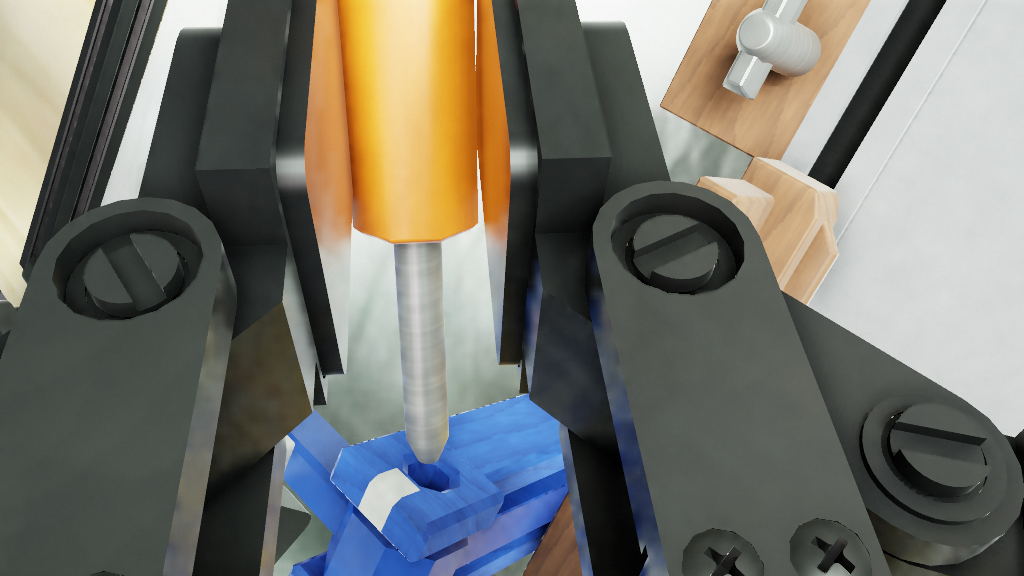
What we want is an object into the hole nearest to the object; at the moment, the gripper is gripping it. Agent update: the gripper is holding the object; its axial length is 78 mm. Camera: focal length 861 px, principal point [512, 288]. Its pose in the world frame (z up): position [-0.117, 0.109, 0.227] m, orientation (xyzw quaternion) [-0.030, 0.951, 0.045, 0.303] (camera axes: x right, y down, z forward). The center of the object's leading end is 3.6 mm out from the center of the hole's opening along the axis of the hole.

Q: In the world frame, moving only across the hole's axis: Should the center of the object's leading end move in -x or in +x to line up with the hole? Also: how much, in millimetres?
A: +x, 0.5 mm

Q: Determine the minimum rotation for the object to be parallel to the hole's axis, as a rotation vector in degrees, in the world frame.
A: [15, -8, -17]
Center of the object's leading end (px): [428, 459]

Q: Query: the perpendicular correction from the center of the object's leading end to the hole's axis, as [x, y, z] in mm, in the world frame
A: [0.5, -0.3, -3.2]
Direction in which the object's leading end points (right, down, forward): [0.00, 0.91, 0.42]
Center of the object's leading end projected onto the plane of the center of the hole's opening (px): [419, 478]
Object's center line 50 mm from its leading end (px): [410, 105]

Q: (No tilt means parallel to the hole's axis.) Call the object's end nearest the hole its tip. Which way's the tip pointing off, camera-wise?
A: Away from the camera.
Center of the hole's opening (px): [431, 470]

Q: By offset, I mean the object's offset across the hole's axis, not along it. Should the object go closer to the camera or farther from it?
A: Farther

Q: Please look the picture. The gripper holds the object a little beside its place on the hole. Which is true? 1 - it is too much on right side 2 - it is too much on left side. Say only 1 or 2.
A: 2

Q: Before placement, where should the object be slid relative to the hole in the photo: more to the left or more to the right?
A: It should be slid more to the right.

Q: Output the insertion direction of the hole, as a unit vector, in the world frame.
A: [0.46, 0.89, 0.00]
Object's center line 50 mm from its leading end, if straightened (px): [581, 138]
